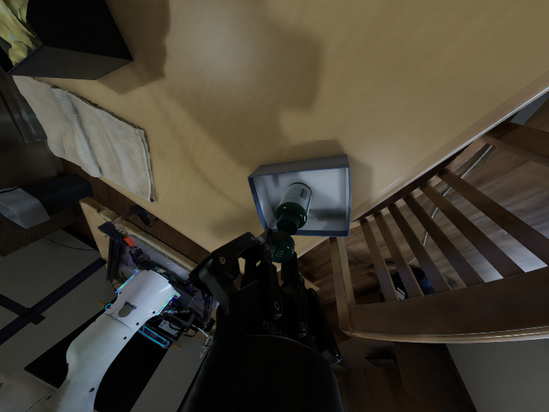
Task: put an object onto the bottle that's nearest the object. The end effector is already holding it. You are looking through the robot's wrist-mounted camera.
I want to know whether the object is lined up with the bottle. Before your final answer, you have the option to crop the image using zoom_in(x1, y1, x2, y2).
zoom_in(220, 180, 320, 280)
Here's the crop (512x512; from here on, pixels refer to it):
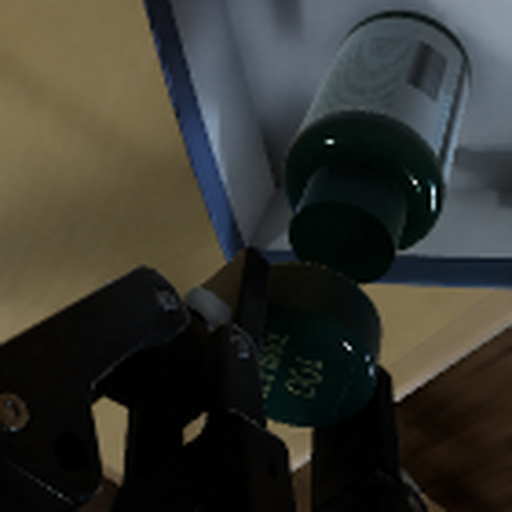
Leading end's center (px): (305, 321)
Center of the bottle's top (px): (340, 244)
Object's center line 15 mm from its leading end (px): (293, 364)
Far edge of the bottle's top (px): (327, 281)
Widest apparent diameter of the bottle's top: 110 px
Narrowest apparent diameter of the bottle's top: 80 px
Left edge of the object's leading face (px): (232, 295)
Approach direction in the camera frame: [0.29, -0.54, 0.79]
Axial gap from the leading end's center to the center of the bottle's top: 30.3 mm
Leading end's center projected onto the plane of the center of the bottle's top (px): (334, 243)
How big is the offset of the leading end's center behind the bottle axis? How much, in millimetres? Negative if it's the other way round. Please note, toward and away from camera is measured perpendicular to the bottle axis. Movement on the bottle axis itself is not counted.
0.6
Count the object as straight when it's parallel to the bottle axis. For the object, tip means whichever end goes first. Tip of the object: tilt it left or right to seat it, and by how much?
Right by 3°
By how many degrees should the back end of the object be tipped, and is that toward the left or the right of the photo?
3°, toward the left.
